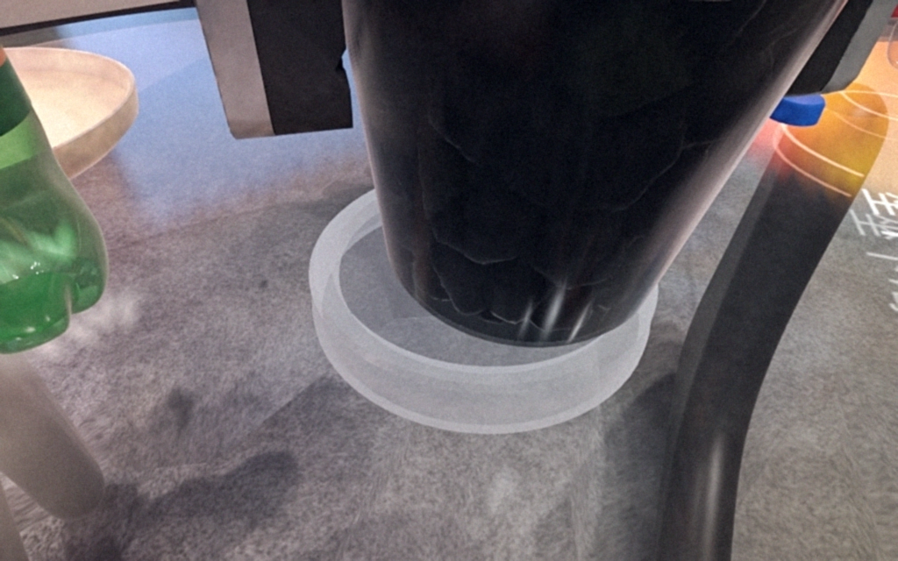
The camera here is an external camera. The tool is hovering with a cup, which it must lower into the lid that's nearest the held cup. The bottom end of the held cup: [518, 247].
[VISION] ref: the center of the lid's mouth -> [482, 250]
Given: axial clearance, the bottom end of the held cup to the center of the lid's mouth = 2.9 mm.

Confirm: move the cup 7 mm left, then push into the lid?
Not yet. Tilt the cup's tail end 2.6 degrees left and 3.6 degrees to the far side, pivoting on its lower end. Then make that move, and slide it straight in.
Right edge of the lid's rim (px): [633, 264]
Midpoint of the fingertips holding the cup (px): [551, 107]
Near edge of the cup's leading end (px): [511, 350]
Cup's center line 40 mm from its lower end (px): [558, 33]
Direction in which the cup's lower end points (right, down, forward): [-0.05, 0.70, 0.71]
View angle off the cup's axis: 49.3 degrees
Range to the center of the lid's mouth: 10.5 cm
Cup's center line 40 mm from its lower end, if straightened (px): [545, 27]
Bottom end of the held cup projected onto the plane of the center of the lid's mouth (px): [516, 258]
